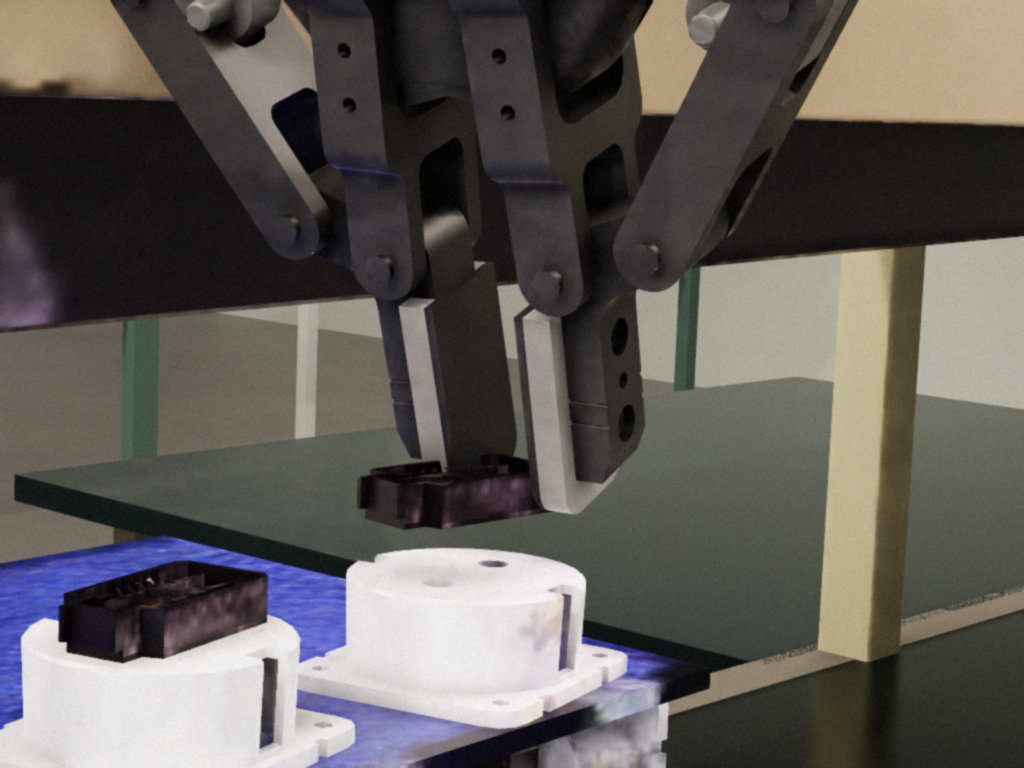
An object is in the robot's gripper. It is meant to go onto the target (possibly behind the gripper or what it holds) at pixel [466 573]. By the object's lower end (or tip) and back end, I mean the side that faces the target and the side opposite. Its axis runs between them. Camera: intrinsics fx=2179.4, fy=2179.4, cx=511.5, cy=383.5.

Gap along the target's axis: 11.3 mm
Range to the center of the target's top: 37.8 cm
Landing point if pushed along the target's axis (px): (455, 576)
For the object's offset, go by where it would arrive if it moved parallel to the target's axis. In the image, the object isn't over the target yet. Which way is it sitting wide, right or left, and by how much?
Left, 1.9 mm
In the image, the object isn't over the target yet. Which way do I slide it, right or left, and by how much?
Right, 1.9 mm
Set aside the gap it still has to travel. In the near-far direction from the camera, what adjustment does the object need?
Move it farther from the camera.
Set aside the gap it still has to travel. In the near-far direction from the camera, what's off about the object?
It's too near the camera.
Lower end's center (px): (457, 512)
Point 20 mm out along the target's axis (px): (470, 459)
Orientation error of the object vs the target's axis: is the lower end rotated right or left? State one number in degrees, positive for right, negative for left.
0
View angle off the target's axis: 77°
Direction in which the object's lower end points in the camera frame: [-0.04, 0.99, 0.15]
